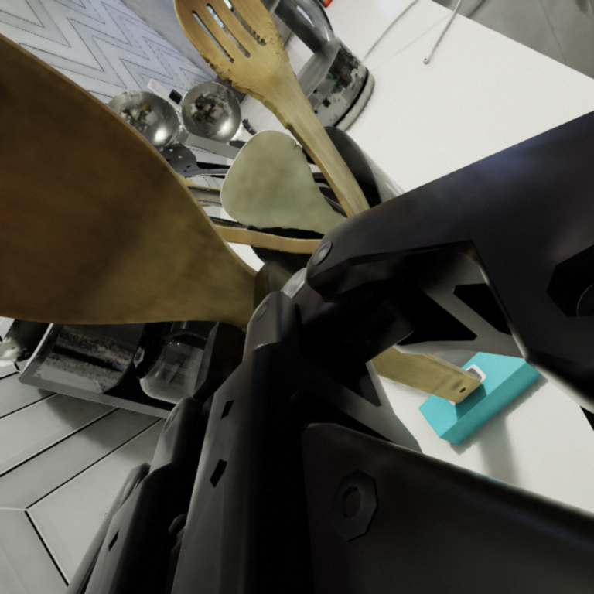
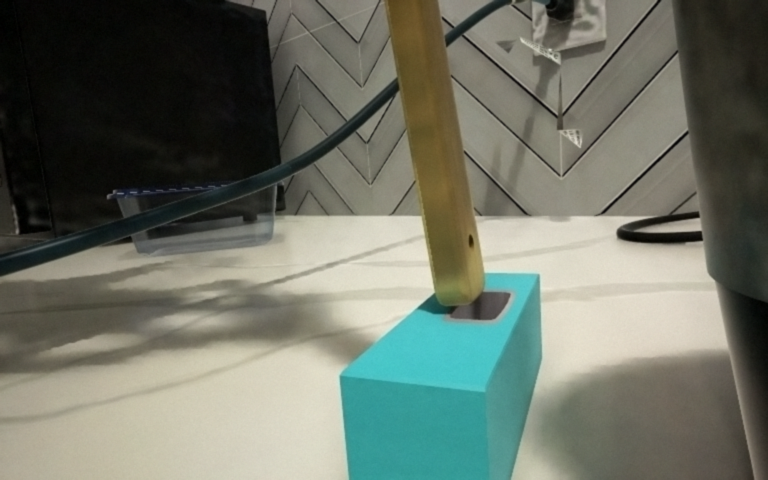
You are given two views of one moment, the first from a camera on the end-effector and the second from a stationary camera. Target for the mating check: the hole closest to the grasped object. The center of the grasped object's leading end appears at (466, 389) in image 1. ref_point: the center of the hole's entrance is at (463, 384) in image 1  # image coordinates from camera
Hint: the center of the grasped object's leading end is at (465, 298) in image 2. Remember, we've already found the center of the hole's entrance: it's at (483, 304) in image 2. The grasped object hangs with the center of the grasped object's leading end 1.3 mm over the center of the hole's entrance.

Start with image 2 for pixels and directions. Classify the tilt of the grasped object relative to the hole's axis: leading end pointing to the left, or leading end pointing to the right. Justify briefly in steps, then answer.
Leading end at (465, 298)
50 mm back along its center line: (433, 106)
If it were straight, that would be at (454, 102)
The difference has a component of 21.5 px to the left
At about 4.04 px/mm, that's 21.5 / 4.04 = 5.3 mm
Its back end leans asin(5.3 / 50) = 6° that way, so its leading end points to the right
So: Right
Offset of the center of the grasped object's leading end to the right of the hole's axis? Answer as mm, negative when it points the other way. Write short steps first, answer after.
Leading end at (465, 298), hole at (483, 304)
Gap along the axis ≈ 1.3 mm
Pushed straight in, it lands at (465, 303)
Its miss has a component of 17.6 px to the left
Scale that way ≈ 3.92 px/mm
Offset = 17.6 / 3.92 = 4.5 mm
So: -4.5
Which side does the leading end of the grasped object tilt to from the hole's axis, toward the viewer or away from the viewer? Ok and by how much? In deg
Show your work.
If it were straight, the grasped object would be seen about 75° from end-on
It's seen about 77° from end-on
Its back end leans 77 - 75 = 2° away from the viewer, so its leading end points toward the viewer
So: Toward, 2 degrees
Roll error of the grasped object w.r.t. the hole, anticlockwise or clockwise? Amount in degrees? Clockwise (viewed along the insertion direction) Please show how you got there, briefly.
Across its leading end, its midline runs from (450, 299) to (480, 297)
Matched to the hole, that would run from (450, 299) to (480, 297)
So it's rolled about 0°
So: 0 degrees
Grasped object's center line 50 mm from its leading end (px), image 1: (433, 374)
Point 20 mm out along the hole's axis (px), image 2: (479, 227)
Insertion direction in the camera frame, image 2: [0.08, 0.99, 0.14]
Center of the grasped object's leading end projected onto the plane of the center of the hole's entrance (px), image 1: (467, 389)
